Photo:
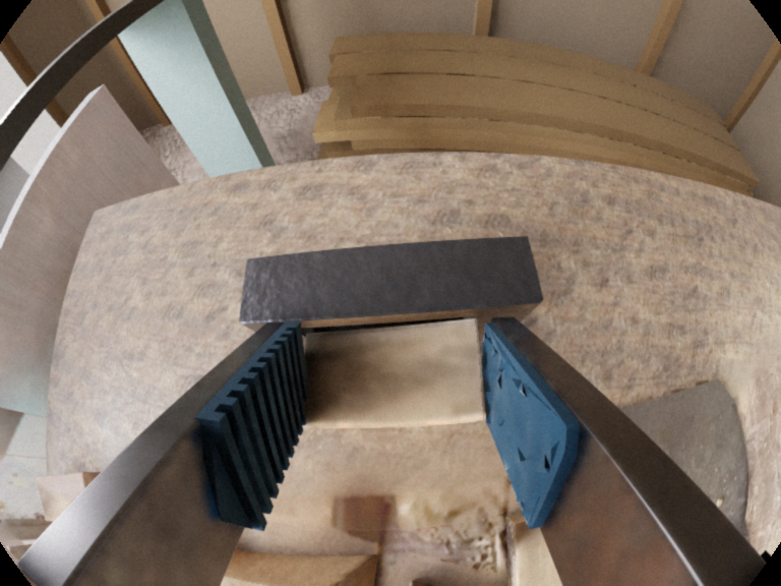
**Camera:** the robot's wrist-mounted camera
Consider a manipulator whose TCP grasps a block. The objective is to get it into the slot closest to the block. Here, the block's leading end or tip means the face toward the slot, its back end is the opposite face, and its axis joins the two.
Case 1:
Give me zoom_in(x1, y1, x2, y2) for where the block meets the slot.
zoom_in(250, 160, 650, 560)
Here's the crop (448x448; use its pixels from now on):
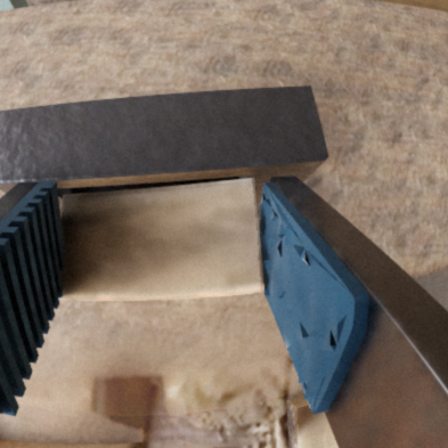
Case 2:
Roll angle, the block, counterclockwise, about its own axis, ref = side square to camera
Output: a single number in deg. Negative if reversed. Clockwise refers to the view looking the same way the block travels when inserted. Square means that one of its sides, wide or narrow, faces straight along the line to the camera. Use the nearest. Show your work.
Across its leading end, its midline runs from (74, 201) to (252, 185)
Square to the camera, that would run from (69, 197) to (250, 189)
So it's rolled about 10° counterclockwise
=> 10
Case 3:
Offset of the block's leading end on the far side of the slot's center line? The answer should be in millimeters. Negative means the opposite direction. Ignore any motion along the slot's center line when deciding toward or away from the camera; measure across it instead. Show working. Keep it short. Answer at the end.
Leading end at (159, 194), slot at (152, 193)
Gap along the axis ≈ 1.1 mm
Pushed straight in, it lands at (159, 189)
Its miss has a component of 3.0 px to the near side
Scale that way ≈ 1.1 px/mm
Offset = 3.0 / 1.1 = 2.7 mm
=> -2.7
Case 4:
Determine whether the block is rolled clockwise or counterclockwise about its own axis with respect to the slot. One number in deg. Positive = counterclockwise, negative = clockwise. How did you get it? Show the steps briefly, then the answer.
Across its leading end, its midline runs from (74, 201) to (252, 185)
Matched to the slot, that would run from (70, 198) to (251, 188)
So it's rolled about 7° counterclockwise
=> 7
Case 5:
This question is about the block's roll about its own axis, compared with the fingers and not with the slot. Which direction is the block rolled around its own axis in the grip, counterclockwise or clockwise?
Counterclockwise
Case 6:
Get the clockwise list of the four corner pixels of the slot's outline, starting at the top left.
(49, 189), (253, 175), (241, 194), (71, 206)
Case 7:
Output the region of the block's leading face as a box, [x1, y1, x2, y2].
[61, 175, 254, 208]
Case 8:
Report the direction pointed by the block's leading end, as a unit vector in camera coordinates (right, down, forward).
[-0.04, -0.92, 0.39]
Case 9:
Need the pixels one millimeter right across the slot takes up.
4.1
